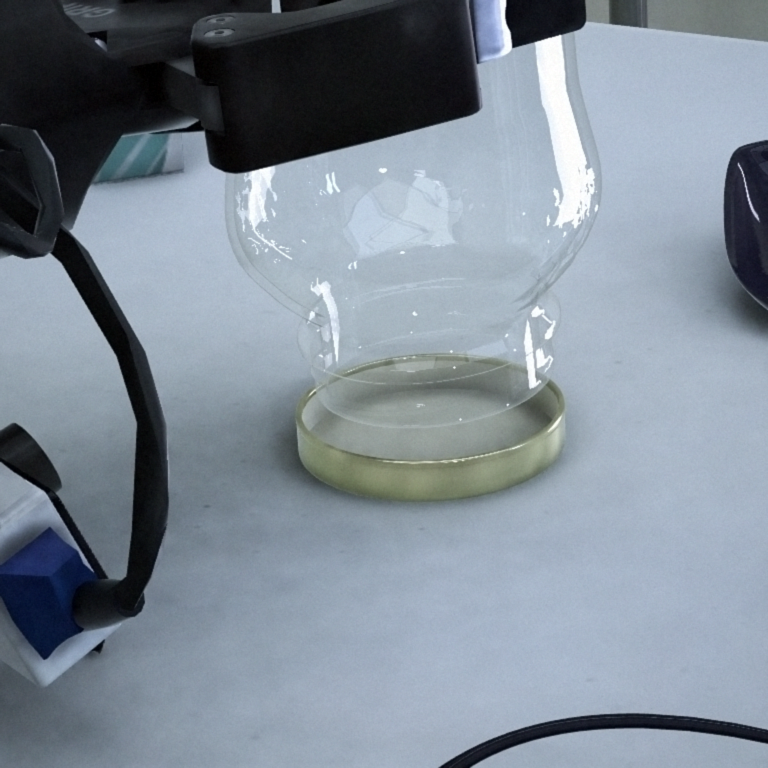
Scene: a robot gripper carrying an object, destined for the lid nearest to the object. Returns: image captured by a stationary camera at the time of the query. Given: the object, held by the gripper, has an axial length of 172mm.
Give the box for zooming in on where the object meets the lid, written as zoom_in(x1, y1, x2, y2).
zoom_in(280, 90, 720, 530)
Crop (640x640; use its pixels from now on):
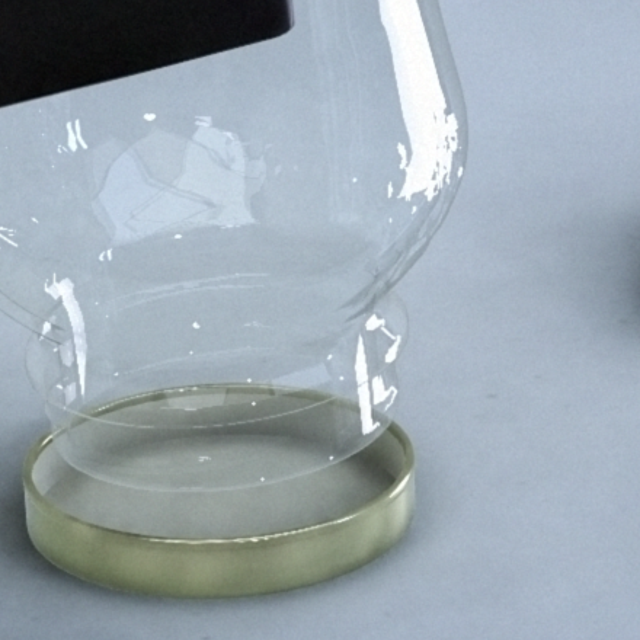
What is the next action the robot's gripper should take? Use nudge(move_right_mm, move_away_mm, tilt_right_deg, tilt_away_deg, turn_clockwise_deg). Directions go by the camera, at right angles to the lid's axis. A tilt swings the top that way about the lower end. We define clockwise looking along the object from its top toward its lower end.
nudge(-1.6, -2.7, 4, 1, 0)
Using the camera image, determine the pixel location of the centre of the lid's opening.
[218, 458]
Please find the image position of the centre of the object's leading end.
[225, 420]
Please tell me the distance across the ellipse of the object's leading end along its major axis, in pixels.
348
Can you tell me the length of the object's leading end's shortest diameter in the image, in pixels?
140
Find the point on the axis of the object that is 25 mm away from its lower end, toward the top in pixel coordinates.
[209, 282]
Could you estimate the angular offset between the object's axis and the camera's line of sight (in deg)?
66
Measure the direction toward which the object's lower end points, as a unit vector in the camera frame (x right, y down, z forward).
[0.12, 0.91, 0.40]
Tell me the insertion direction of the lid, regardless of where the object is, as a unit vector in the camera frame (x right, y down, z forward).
[0.05, 0.92, 0.39]
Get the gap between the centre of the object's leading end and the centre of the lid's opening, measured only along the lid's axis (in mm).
5.9
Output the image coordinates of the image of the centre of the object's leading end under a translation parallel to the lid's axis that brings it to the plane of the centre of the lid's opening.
[227, 452]
